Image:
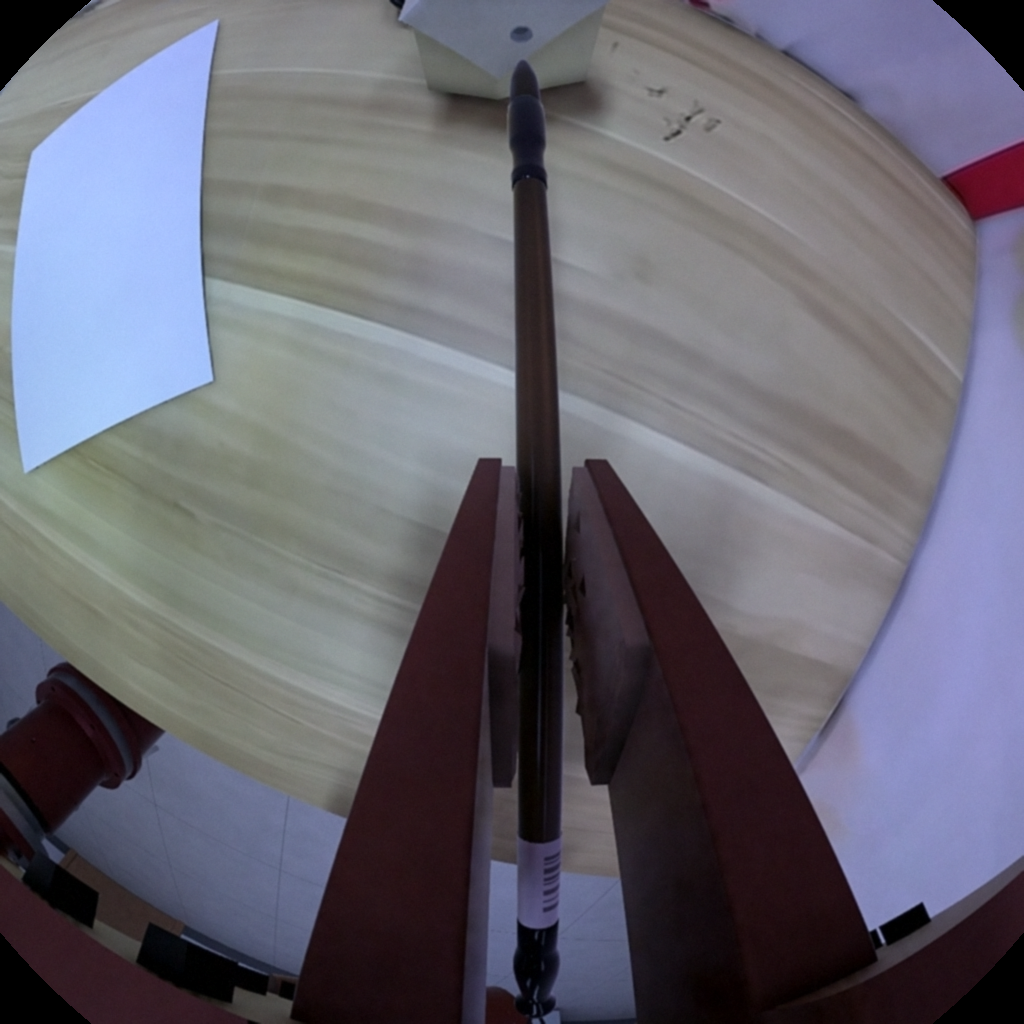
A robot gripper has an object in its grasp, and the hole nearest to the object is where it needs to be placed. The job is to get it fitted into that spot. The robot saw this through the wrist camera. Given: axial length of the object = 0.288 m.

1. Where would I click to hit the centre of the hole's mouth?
[521, 34]
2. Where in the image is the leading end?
[522, 59]
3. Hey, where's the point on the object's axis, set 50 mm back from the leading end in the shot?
[526, 134]
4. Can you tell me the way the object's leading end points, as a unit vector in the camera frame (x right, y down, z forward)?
[-0.01, -0.99, 0.14]
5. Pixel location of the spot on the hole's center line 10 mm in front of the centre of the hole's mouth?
[522, 43]
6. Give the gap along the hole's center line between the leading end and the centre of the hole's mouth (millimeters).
31 mm
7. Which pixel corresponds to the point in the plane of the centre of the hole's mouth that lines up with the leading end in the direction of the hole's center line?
[517, 28]
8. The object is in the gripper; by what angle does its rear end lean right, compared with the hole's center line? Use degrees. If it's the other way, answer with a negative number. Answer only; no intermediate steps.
-2.3
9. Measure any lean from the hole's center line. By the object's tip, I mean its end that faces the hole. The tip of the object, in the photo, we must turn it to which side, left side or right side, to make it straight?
left
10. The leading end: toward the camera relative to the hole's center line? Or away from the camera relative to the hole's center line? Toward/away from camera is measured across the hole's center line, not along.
Toward
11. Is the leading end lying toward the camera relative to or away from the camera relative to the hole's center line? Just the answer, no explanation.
Toward
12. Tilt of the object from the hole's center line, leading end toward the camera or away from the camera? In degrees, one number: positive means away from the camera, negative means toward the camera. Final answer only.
1.2
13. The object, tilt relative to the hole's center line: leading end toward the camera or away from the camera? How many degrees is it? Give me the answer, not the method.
Away, 1.2°
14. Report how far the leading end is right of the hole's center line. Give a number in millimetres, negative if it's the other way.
-1
